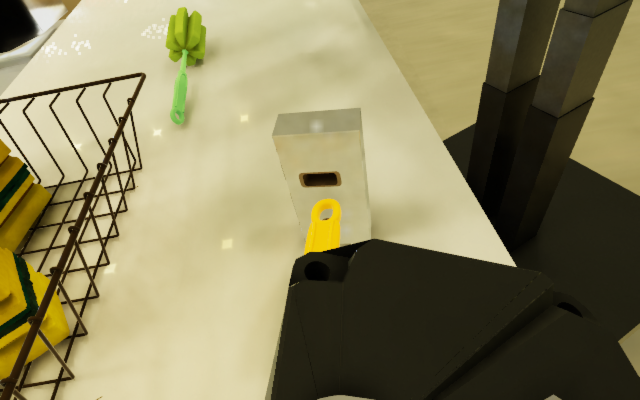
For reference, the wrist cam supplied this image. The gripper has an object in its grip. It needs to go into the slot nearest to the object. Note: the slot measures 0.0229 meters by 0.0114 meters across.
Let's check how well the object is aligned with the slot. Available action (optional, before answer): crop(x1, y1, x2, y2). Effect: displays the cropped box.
crop(290, 150, 430, 290)
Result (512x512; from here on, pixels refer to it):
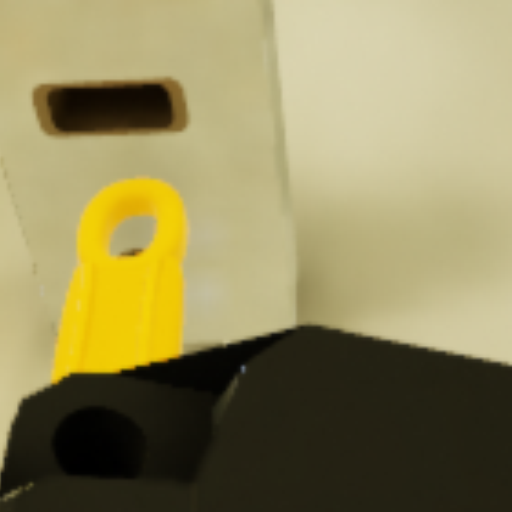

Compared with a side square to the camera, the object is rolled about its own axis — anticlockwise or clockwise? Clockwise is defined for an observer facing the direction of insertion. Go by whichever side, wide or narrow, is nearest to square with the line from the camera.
anticlockwise

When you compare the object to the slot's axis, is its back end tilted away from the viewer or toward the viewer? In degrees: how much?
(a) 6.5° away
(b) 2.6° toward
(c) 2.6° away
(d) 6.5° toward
d

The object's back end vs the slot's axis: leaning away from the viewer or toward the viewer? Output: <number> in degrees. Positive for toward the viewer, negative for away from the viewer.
6.5

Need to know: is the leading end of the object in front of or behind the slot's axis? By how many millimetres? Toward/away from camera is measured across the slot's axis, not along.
4.4 mm in front

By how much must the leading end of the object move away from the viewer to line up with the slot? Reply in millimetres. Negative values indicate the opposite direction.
4.4

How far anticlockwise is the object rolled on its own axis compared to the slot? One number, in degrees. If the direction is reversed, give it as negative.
3.6

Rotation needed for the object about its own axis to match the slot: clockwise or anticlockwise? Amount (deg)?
3.6° clockwise
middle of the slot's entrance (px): [110, 108]
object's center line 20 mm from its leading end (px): [128, 271]
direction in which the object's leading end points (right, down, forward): [0.10, -0.66, 0.75]
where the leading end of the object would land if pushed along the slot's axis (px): [149, 96]
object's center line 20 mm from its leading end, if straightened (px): [127, 280]
